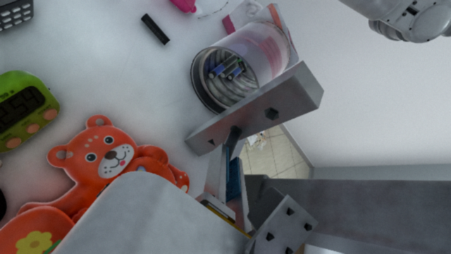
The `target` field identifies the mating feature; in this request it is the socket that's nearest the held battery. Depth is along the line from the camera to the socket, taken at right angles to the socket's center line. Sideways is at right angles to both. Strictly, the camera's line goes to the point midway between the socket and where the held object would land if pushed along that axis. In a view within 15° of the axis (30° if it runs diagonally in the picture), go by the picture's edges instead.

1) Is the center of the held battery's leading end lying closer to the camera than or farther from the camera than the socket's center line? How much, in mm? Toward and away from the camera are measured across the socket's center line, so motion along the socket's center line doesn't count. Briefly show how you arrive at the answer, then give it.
Leading end at (235, 133), socket at (236, 130)
Gap along the axis ≈ 0.5 mm
Pushed straight in, it lands at (235, 133)
Its miss has a component of 2.9 px farther from the camera
Scale that way ≈ 0.52 px/mm
Offset = 2.9 / 0.52 = 5.6 mm
=> Farther, 5.6 mm
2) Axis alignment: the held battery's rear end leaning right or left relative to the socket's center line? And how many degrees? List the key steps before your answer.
Leading end at (235, 133)
20 mm back along its center line: (229, 146)
If it were straight, that would be at (227, 144)
The difference has a component of 2.8 px right
At about 0.85 px/mm, that's 2.8 / 0.85 = 3.3 mm
Its rear end leans asin(3.3 / 20) = 9° that way, so its leading end points left
=> Right, 9 deg
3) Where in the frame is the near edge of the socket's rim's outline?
(238, 127)
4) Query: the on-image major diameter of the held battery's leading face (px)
11 px
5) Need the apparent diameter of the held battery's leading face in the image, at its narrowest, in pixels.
7 px
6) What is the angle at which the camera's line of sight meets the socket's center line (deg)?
50 deg
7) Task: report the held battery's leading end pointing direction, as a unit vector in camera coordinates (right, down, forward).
[0.35, -0.69, 0.63]
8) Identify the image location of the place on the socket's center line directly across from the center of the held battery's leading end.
(236, 130)
